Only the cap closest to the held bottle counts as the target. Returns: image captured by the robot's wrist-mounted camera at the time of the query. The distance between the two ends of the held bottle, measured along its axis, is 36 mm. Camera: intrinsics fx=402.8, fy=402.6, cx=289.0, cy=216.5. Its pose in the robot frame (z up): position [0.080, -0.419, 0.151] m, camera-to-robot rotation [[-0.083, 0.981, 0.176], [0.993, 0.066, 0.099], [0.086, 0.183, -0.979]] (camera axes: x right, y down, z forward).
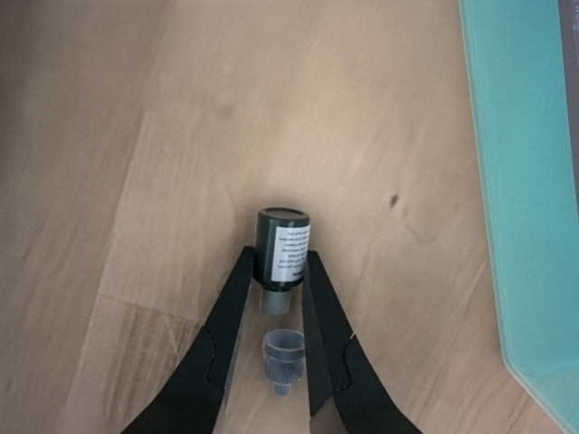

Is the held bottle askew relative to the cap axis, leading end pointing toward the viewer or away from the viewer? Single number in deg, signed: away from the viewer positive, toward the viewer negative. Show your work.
If it were straight, the held bottle would be seen about 67° from end-on
It's seen about 63° from end-on
Its back end leans 67 - 63 = 4° toward the viewer, so its leading end points away from the viewer
Final answer: 4

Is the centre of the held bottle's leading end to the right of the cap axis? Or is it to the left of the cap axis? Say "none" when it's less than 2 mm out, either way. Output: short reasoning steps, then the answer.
Leading end at [274, 307], cap at [286, 339]
Gap along the axis ≈ 12.1 mm
Pushed straight in, it lands at [271, 338]
Its miss has a component of 14.7 px to the left
Scale that way ≈ 2.69 px/mm
Offset = 14.7 / 2.69 = 5.5 mm
Final answer: left

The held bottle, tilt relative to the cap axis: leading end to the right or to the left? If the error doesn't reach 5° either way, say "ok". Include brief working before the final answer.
Leading end at [274, 307]
30 mm back along its center line: [282, 229]
If it were straight, that would be at [280, 227]
The difference has a component of 1.9 px to the right
At about 2.85 px/mm, that's 1.9 / 2.85 = 0.7 mm
Its back end leans asin(0.7 / 30) = 1° that way, so its leading end points to the left
Final answer: ok

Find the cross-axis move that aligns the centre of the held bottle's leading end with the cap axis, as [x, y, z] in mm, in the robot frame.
[0.0, 5.4, 0.5]

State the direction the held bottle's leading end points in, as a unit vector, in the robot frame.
[1.00, -0.02, -0.07]

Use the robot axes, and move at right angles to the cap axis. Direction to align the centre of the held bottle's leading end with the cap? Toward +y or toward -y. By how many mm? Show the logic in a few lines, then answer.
Move to the right ≈ 5.4 mm, along [0.00, 0.99, 0.10]
Move away from the viewer ≈ 0.0 mm, along [0.00, 0.10, -0.99]
y: 5.4 × 0.99 + 0.0 × 0.1 = 5.3 mm
Final answer: +y, 5.3 mm
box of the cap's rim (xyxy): [267, 330, 305, 349]
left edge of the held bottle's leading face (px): [259, 306]
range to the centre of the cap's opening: 15.6 cm
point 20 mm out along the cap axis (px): [290, 288]
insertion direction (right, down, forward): [-0.08, 0.98, 0.18]
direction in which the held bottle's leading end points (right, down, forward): [-0.10, 0.96, 0.24]
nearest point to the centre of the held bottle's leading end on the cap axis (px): [289, 309]
